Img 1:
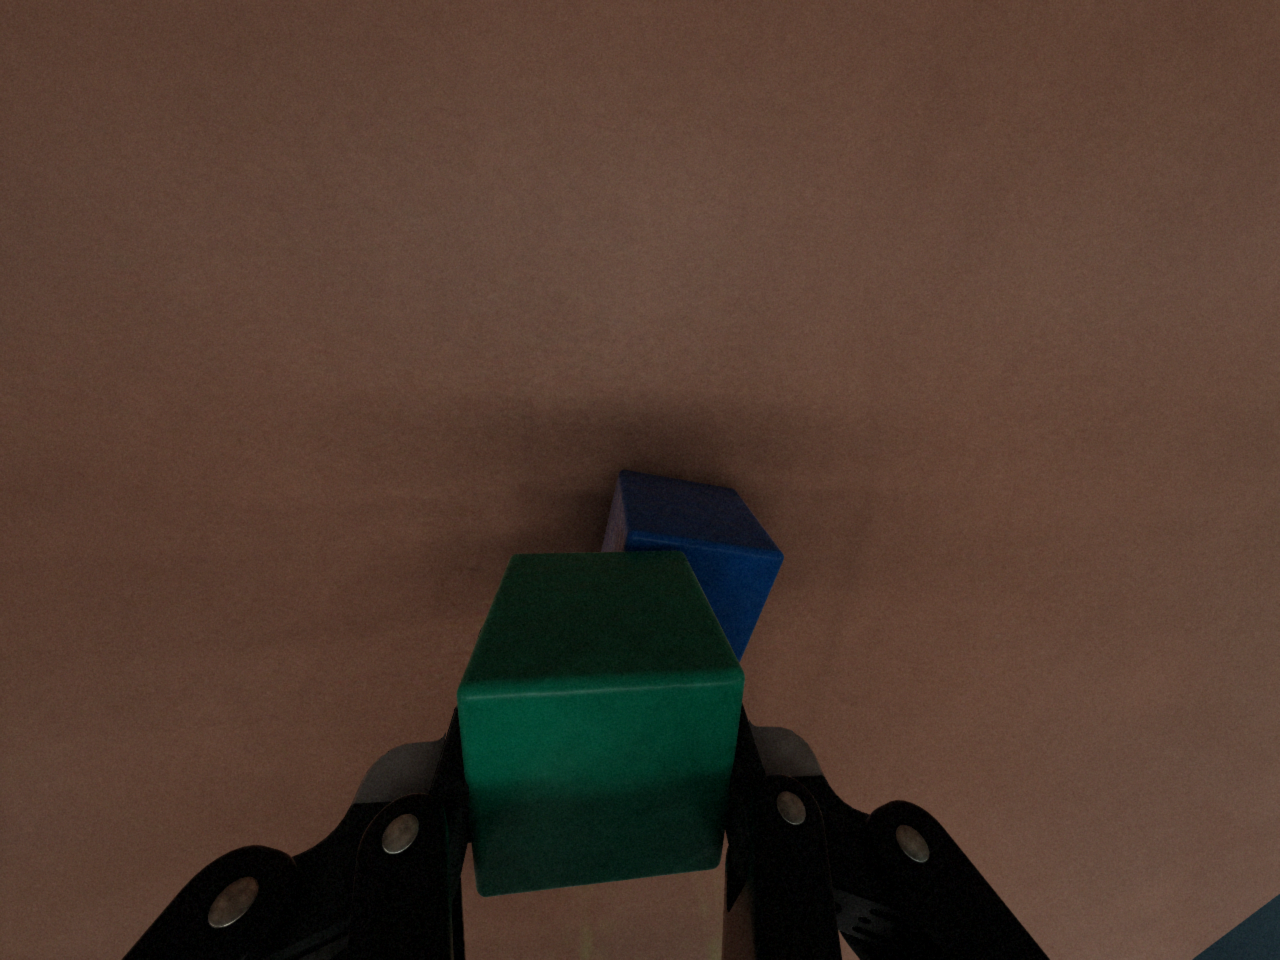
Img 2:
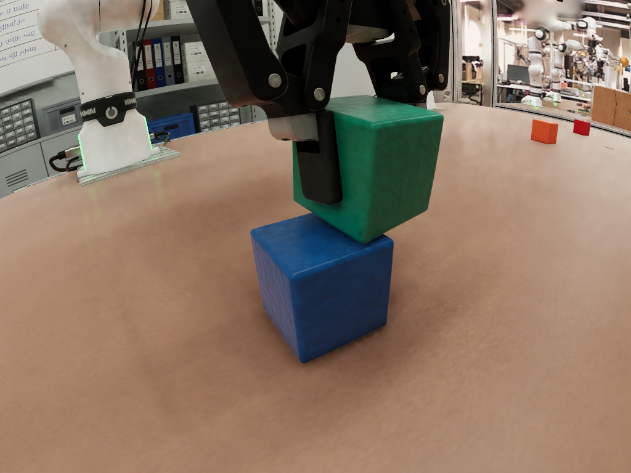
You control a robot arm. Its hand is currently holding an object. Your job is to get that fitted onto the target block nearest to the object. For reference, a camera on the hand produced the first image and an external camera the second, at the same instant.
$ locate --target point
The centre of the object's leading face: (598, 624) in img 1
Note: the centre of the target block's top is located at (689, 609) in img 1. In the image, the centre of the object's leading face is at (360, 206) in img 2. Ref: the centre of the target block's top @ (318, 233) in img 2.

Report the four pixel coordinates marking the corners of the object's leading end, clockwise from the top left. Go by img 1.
(510, 551), (683, 548), (673, 686), (518, 696)
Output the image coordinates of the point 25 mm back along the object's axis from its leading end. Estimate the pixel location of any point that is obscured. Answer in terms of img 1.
(601, 687)
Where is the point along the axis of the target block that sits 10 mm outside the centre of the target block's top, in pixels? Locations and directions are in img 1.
(696, 632)
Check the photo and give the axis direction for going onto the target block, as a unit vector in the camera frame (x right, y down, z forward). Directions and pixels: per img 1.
[-0.10, -0.40, 0.91]
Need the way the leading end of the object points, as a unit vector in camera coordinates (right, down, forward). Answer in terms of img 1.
[-0.12, -0.28, 0.95]
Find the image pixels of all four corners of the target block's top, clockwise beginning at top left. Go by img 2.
(248, 228), (336, 204), (395, 238), (291, 276)
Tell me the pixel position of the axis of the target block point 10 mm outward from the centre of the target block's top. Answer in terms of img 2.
(316, 212)
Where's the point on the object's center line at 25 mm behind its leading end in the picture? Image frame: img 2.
(365, 159)
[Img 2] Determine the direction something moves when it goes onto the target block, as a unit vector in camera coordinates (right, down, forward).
[0.06, 0.89, 0.46]
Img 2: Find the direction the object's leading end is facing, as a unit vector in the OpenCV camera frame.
[-0.01, 0.83, 0.56]
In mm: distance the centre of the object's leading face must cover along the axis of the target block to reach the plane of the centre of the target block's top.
4.2 mm
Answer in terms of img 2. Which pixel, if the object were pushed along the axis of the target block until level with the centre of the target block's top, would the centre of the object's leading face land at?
(360, 214)
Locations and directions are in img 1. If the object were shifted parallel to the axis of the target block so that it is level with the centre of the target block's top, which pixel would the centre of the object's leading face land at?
(598, 614)
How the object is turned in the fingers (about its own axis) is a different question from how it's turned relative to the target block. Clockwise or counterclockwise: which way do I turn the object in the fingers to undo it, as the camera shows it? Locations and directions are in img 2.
clockwise
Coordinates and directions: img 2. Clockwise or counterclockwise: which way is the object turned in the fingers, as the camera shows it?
counterclockwise
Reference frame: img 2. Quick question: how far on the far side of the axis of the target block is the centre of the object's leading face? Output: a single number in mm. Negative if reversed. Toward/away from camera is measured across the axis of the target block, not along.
20.3
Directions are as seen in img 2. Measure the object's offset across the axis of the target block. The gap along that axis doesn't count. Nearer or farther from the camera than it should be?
farther
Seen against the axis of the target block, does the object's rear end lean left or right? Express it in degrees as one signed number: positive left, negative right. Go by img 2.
-4
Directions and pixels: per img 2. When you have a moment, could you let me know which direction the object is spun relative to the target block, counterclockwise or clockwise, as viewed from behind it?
Counterclockwise
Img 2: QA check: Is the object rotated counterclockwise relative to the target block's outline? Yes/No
Yes
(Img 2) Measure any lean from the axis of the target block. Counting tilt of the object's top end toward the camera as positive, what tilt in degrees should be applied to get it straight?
-6°
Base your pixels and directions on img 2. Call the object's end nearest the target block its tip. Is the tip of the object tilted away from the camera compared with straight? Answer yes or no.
yes
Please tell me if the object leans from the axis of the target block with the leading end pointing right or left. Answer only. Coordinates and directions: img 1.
Left
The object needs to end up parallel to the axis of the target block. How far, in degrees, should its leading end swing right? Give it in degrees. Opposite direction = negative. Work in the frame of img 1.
2
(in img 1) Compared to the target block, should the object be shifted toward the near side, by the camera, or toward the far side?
Toward the far side, 4.2 mm.
